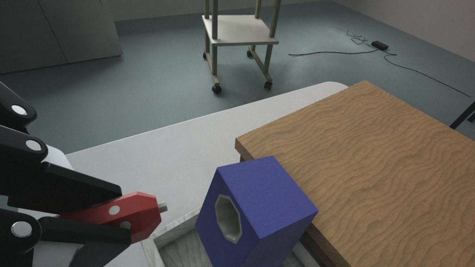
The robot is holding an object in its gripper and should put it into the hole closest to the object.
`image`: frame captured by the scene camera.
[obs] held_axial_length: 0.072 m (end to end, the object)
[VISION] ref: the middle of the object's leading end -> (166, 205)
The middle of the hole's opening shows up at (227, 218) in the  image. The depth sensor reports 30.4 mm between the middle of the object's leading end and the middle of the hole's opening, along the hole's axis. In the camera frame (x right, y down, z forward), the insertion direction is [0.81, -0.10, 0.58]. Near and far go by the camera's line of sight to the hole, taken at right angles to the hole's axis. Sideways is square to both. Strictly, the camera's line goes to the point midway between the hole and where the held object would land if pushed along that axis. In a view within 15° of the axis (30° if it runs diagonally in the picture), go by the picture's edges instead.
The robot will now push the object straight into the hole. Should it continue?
Not yet. Tilt the object's rear end 15.5 deg towards the camera, pivoting on its leading end. Shift the object 16.0 mm down in the image and 3.2 mm towards the camera. Then slide it straight in.
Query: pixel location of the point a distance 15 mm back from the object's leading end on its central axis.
(135, 216)
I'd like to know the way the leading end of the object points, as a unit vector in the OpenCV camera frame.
[0.91, -0.23, 0.36]
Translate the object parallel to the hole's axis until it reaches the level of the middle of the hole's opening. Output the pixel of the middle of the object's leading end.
(217, 191)
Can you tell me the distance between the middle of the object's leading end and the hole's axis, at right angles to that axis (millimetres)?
16.3
